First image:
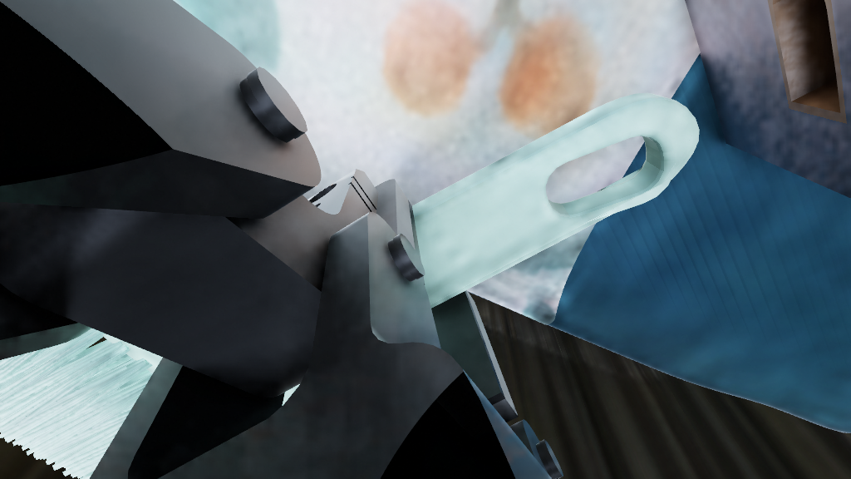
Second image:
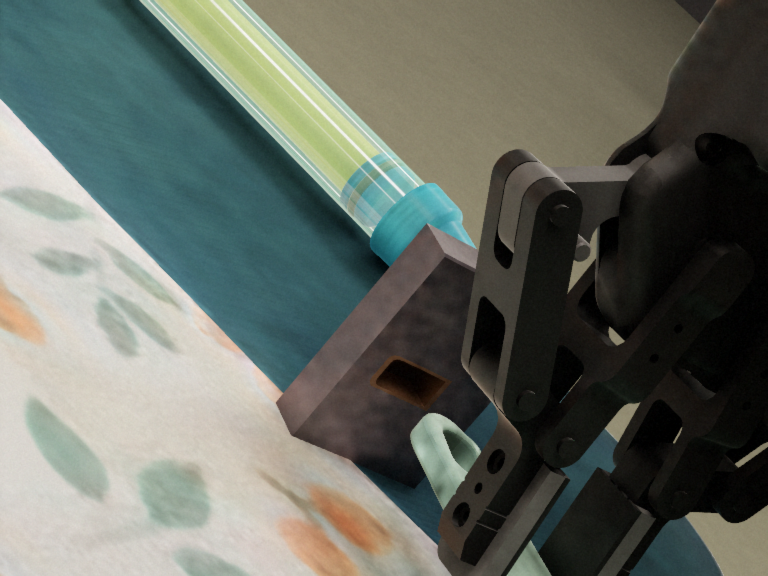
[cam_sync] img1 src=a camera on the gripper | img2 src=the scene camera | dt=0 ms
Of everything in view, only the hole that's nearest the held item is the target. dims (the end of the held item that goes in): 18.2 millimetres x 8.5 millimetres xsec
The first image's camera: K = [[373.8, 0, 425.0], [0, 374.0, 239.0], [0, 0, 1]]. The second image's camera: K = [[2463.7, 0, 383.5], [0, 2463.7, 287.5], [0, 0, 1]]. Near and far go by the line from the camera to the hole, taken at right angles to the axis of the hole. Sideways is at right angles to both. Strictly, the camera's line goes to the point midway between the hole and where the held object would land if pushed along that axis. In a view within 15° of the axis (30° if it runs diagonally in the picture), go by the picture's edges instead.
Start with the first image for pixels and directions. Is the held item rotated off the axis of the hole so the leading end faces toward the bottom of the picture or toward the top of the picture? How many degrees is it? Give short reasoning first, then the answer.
Leading end at [687, 118]
50 mm back along its center line: [441, 245]
If it were straight, that would be at [446, 249]
The difference has a component of 5.2 px toward the top of the picture
At about 4.67 px/mm, that's 5.2 / 4.67 = 1.1 mm
Its rear end leans asin(1.1 / 50) = 1° that way, so its leading end points toward the bottom of the picture
So: Down, 1°

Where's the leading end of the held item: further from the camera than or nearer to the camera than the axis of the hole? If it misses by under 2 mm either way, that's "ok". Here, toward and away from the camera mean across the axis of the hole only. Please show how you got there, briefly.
The first image: leading end at [687, 118], hole at [805, 53]
The second image: leading end at [431, 424], hole at [409, 382]
Let g be the gap along the axis, d the offset away from the first image's camera, and s the offset downward in the first image
s ≈ 0.1 mm
In the first image it looks 15.7 mm out along the axis: 0.87 g + 0.5 d = 15.7
In the second image it looks -0.2 mm across the axis (right is positive): -0.56 d + 0.83 s = -0.2
Solving: g = 17.8 mm, d = 0.5 mm
So: ok

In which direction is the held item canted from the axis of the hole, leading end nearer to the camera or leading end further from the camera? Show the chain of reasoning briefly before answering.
Leading end at [687, 118]
50 mm back along its center line: [441, 245]
If it were straight, that would be at [446, 249]
The difference has a component of 3.0 px nearer to the camera
At about 1.32 px/mm, that's 3.0 / 1.32 = 2.3 mm
Its rear end leans asin(2.3 / 50) = 3° that way, so its leading end points further from the camera
So: Further

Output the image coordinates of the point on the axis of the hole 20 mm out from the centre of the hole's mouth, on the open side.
[675, 124]

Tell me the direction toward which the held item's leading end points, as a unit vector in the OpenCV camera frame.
[0.85, -0.45, -0.27]

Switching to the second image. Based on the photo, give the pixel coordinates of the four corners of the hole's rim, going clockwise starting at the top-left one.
[395, 357], [446, 381], [424, 406], [373, 383]

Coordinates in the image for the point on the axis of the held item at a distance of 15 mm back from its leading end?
[450, 457]

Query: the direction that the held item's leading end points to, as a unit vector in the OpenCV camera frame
[-0.31, -0.55, 0.77]

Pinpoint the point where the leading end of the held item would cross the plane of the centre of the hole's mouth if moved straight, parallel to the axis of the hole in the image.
[409, 383]

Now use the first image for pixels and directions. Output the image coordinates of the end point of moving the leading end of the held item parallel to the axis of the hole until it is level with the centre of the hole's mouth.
[804, 54]
